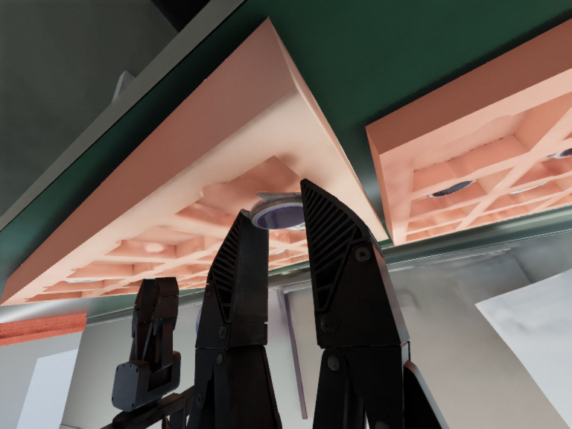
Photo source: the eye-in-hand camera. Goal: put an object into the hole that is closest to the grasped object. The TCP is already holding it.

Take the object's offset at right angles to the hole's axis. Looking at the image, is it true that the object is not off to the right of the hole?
No

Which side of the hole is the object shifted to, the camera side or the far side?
The camera side, 2.7 mm.

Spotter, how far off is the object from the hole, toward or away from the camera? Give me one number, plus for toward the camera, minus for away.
+2.7 mm
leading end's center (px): (282, 204)
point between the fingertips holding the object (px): (282, 203)
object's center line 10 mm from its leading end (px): (284, 219)
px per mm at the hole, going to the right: 1.5
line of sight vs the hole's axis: 63.1 degrees
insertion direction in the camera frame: [-0.17, -0.90, 0.39]
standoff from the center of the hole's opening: 2.6 mm
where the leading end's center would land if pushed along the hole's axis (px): (281, 201)
